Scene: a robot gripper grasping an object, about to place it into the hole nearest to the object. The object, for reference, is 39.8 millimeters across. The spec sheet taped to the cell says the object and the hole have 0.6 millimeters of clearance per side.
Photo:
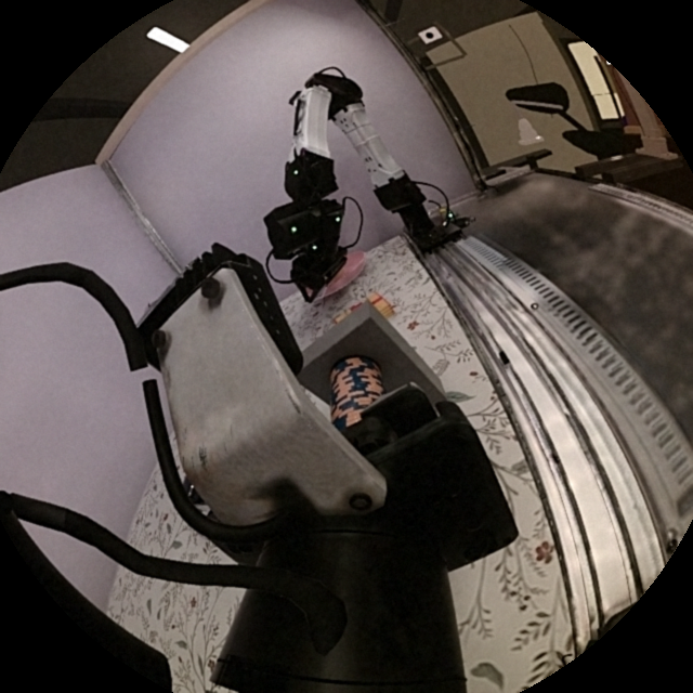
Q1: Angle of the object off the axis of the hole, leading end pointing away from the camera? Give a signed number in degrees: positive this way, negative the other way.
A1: 9

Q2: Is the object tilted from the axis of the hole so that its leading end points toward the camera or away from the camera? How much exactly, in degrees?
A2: away, 9°

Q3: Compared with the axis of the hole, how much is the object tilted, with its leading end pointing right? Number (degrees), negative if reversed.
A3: -4

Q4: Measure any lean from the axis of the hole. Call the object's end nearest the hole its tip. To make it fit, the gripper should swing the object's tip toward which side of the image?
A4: Right
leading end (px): (356, 380)
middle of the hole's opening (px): (356, 375)
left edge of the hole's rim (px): (330, 376)
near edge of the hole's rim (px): (355, 354)
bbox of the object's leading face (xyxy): [330, 357, 381, 400]
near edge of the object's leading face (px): (355, 357)
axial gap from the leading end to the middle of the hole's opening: 6 mm
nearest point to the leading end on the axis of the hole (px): (356, 380)
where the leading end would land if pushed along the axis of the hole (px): (356, 375)
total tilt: 10°
